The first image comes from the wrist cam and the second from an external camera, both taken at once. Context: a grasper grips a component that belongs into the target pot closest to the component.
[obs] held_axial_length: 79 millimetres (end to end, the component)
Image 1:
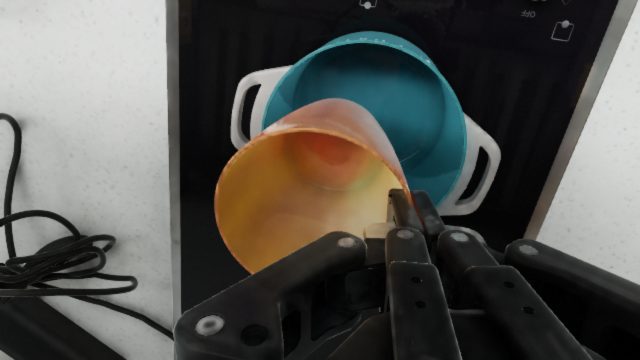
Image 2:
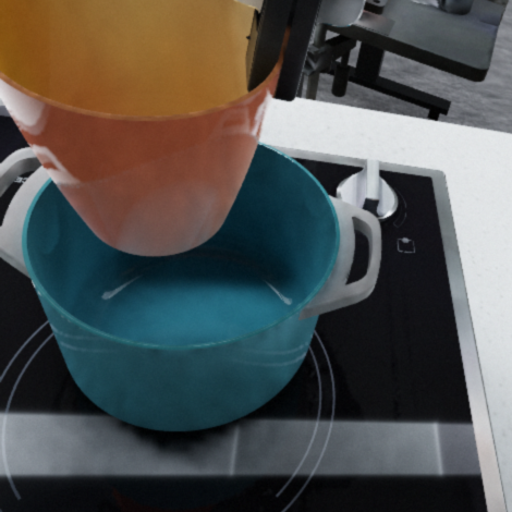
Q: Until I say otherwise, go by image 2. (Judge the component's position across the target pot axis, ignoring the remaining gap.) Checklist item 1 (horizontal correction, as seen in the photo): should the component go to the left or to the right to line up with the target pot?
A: Right
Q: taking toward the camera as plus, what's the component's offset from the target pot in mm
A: -5.0 mm
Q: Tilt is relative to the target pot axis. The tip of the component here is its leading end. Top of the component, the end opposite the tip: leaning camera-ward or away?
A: Camera-ward
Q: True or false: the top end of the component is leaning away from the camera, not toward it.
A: False
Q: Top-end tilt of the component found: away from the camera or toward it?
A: The top end is tilted 4° toward the camera.
